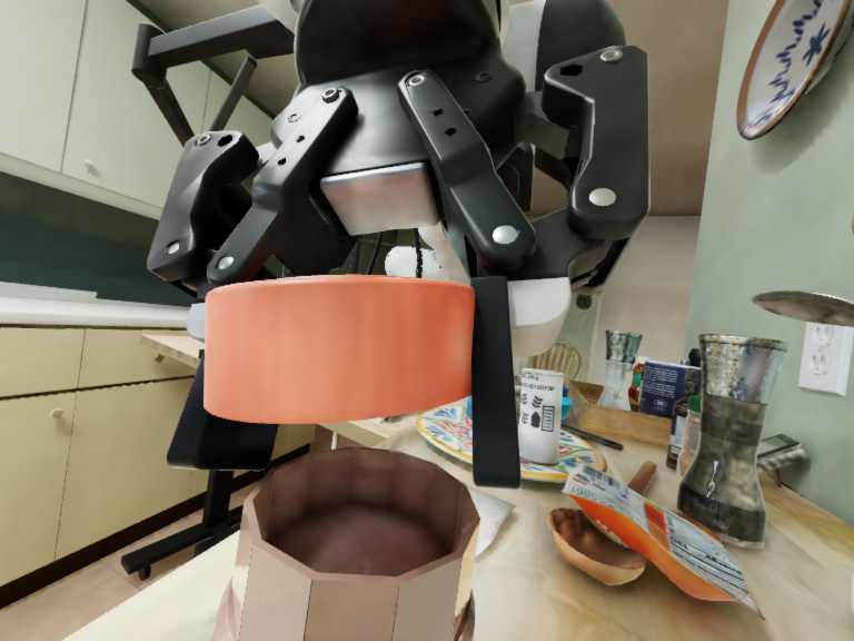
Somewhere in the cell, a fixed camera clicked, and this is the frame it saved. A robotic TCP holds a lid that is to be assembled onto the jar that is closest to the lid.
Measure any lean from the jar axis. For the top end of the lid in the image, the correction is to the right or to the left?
right

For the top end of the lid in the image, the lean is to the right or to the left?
left

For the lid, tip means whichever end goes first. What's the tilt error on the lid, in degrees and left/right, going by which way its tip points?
10° right

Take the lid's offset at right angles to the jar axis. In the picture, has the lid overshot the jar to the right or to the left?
It has overshot to the left.

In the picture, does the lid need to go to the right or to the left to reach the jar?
It needs to go to the right.
